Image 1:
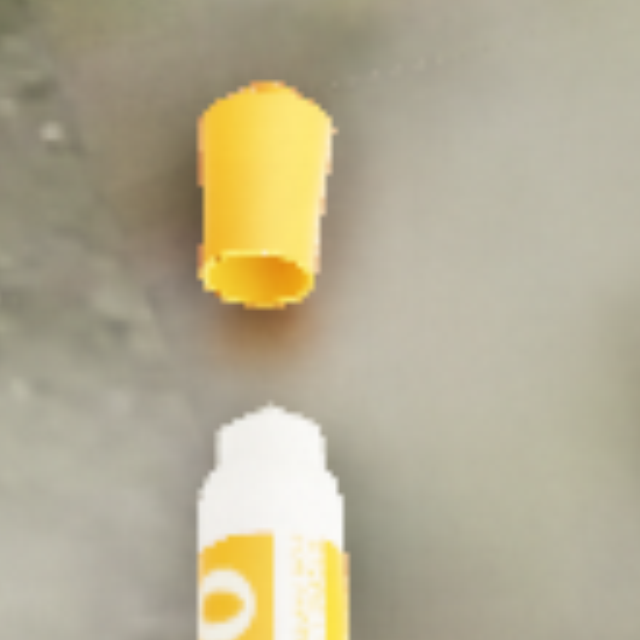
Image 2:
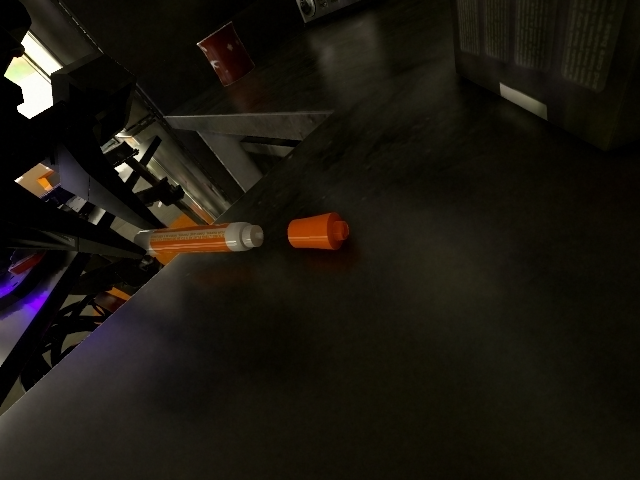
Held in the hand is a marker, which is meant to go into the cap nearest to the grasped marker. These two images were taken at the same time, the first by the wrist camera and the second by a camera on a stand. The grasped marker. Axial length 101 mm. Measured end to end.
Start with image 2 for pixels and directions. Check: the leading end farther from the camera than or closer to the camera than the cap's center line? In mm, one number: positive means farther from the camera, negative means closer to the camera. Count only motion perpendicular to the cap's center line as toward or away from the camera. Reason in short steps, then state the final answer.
Image 2: leading end at [263, 235], cap at [296, 233]
Image 1: leading end at [269, 407], cap at [257, 278]
Let g be the gap along the axis, d the offset away from image 2's camera, and s the offset downward in image 2
s ≈ -0.2 mm
In image 2 it looks 18.3 mm out along the axis: 0.82 g - 0.57 d = 18.3
In image 1 it looks 15.7 mm out along the axis: 0.88 g + 0.37 d + 0.31 s = 15.7
Solving: g = 19.6 mm, d = -3.9 mm
Final answer: -3.9
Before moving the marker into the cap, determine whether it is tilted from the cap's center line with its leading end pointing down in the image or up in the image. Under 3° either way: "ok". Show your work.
Leading end at [263, 235]
50 mm back along its center line: [197, 239]
If it were straight, that would be at [204, 239]
The difference has a component of 0.5 px up in the image
At about 1.56 px/mm, that's 0.5 / 1.56 = 0.3 mm
Its rear end leans asin(0.3 / 50) = 0° that way
Final answer: ok
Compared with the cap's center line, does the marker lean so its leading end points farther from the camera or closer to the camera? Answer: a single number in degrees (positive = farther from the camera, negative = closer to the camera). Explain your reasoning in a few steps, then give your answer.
Leading end at [263, 235]
50 mm back along its center line: [197, 239]
If it were straight, that would be at [204, 239]
The difference has a component of 7.0 px closer to the camera
At about 1.38 px/mm, that's 7.0 / 1.38 = 5.1 mm
Its rear end leans asin(5.1 / 50) = 6° that way, so its leading end points farther from the camera
Final answer: 6
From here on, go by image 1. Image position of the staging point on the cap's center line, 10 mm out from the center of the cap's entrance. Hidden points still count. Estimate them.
[253, 347]
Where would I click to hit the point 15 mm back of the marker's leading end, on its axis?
[271, 520]
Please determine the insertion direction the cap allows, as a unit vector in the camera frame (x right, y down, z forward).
[0.06, -0.90, 0.43]
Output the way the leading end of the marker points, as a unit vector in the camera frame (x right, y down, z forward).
[0.00, -0.86, 0.50]
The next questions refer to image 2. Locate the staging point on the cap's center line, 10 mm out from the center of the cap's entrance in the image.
[281, 234]
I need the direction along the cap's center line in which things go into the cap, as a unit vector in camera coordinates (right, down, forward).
[0.87, -0.04, -0.50]
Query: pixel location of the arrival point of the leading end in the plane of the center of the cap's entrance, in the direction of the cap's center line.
[291, 233]
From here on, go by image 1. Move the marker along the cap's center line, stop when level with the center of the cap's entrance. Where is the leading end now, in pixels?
[276, 268]
